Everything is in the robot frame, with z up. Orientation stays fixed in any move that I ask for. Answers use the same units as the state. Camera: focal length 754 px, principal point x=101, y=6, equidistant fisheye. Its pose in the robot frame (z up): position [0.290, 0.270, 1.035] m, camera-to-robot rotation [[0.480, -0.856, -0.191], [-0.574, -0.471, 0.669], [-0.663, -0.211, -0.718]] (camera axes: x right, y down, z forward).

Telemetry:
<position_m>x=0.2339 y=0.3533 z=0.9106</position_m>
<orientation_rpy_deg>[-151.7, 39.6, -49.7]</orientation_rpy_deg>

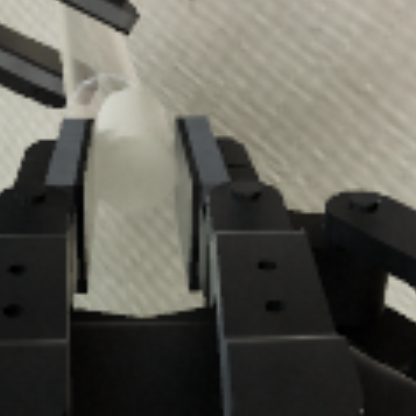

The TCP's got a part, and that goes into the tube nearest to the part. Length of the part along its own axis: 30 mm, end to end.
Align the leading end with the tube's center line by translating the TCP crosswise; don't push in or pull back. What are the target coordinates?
x=0.2305 y=0.3558 z=0.9141
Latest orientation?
[-151.7, 39.6, -49.7]
